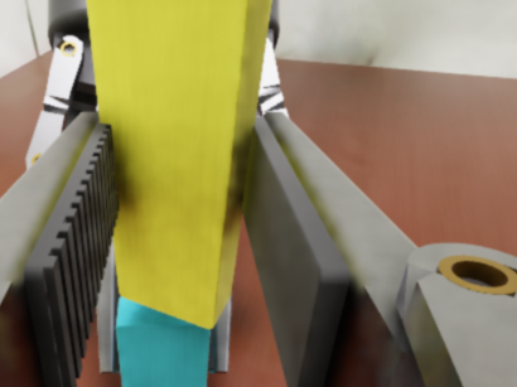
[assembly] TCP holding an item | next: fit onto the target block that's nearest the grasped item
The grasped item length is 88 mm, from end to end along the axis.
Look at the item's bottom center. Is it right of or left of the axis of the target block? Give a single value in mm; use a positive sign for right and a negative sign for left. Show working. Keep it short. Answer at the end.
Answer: Bottom at (174, 298), target block at (162, 309)
Gap along the axis ≈ 11.7 mm
Pushed straight on, it lands at (174, 327)
Its miss has a component of 11.5 px right
Scale that way ≈ 3.33 px/mm
Offset = 11.5 / 3.33 = 3.5 mm
So: +3.5

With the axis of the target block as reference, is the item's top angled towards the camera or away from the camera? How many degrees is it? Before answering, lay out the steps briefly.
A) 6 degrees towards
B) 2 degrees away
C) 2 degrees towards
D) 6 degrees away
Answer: If it were straight, the item would be seen about 48° from end-on
It's seen about 42° from end-on
Its top leans 48 - 42 = 6° towards the camera, so its bottom points away from the camera
So: A

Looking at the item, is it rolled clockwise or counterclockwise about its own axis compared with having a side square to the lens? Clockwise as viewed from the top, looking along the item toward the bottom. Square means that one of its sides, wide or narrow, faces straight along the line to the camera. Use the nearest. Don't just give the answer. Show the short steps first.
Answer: Across its bottom, its midline runs from (130, 282) to (221, 315)
Square to the camera, that would run from (123, 297) to (225, 298)
So it's rolled about 25° clockwise
So: clockwise

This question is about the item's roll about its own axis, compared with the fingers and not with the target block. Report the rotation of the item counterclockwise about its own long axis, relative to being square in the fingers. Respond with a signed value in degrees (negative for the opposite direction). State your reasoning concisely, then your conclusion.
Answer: Across its bottom, its midline runs from (130, 282) to (221, 315)
Square in the fingers, that would run from (123, 297) to (225, 298)
So it's rolled about 25° clockwise
So: -25

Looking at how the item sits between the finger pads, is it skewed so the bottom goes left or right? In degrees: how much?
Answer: 0 degrees

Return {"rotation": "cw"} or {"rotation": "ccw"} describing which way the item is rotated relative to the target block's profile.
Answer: {"rotation": "cw"}

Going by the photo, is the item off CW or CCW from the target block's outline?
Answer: It's off 27° CW.

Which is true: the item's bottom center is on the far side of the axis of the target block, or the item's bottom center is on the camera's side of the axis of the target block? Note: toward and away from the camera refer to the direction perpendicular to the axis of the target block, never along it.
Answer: camera's side

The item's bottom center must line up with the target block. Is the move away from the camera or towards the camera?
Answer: away
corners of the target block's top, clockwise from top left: (118, 294), (206, 293), (210, 325), (115, 326)
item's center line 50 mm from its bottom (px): (176, 131)
